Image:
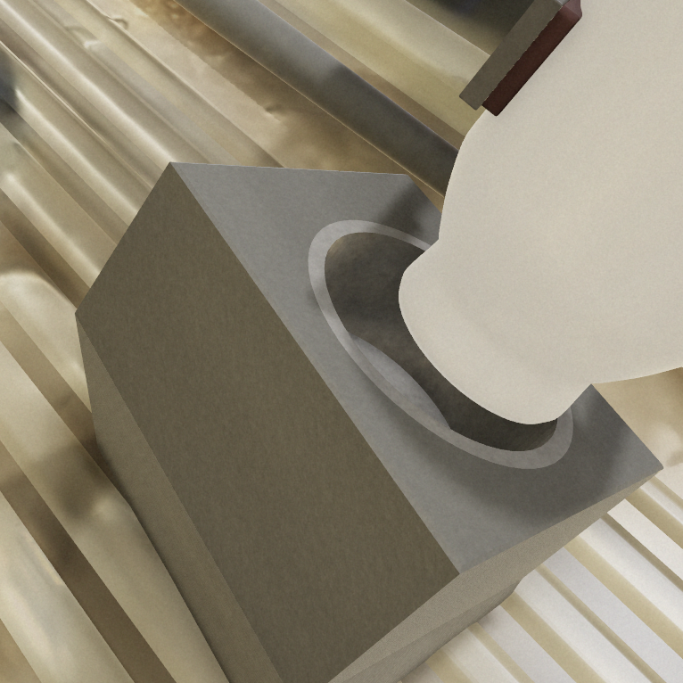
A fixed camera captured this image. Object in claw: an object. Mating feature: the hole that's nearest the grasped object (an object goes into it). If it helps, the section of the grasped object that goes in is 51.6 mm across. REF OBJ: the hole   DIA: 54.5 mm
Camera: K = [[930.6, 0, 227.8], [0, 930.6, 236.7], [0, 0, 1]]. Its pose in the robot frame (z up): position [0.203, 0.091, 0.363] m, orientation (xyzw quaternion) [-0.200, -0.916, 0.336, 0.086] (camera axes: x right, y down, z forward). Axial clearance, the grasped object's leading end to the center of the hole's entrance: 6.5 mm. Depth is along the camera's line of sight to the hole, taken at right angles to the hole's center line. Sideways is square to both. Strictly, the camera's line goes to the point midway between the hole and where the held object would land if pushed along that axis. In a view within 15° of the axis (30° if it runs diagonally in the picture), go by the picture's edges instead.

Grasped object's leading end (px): [477, 343]
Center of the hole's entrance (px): [442, 332]
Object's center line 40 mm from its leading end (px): [639, 187]
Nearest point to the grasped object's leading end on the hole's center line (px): [464, 309]

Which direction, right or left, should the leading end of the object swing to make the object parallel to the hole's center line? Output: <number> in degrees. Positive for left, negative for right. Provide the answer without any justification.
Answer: -1.1

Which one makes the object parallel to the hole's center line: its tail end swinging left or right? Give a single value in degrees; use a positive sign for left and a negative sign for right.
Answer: 1.1

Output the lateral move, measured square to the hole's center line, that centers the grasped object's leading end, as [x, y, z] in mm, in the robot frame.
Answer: [-3.2, -8.2, -1.7]

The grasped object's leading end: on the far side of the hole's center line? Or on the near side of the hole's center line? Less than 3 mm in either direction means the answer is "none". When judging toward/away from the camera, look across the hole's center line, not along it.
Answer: Near side

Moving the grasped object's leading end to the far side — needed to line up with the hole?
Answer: Yes

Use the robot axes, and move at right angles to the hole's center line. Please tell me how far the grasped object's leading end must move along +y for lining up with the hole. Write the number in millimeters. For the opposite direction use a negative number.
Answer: -8

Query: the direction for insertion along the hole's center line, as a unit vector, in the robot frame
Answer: [0.52, -0.02, -0.86]
